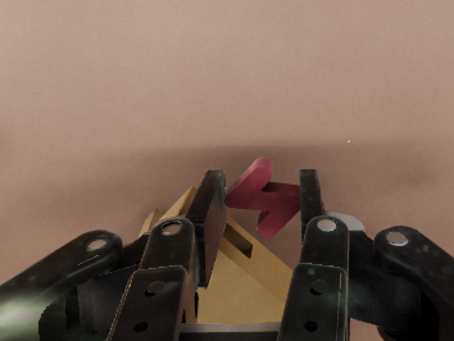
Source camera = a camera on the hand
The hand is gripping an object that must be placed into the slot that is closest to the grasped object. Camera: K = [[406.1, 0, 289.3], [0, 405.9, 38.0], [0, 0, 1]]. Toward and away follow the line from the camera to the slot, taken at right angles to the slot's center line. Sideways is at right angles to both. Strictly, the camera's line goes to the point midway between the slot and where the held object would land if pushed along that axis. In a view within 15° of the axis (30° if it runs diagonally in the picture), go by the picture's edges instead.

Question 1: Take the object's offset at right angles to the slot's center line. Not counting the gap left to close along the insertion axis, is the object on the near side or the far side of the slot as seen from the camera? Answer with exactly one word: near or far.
near
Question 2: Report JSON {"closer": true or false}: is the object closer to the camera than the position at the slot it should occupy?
{"closer": true}
